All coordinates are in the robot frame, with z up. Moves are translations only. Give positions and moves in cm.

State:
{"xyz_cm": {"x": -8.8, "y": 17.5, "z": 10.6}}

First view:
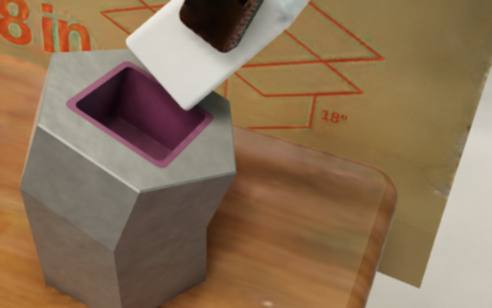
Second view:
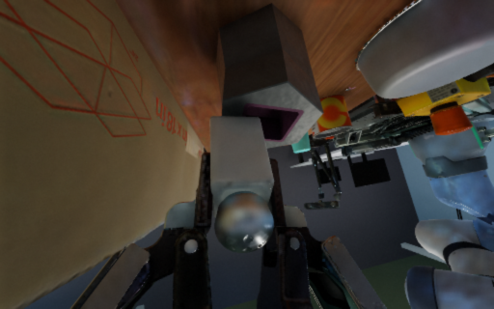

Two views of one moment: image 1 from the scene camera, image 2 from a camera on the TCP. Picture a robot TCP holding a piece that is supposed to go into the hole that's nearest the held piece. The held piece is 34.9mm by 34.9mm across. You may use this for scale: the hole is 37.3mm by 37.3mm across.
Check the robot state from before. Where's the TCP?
{"x": -8.8, "y": 17.5, "z": 10.6}
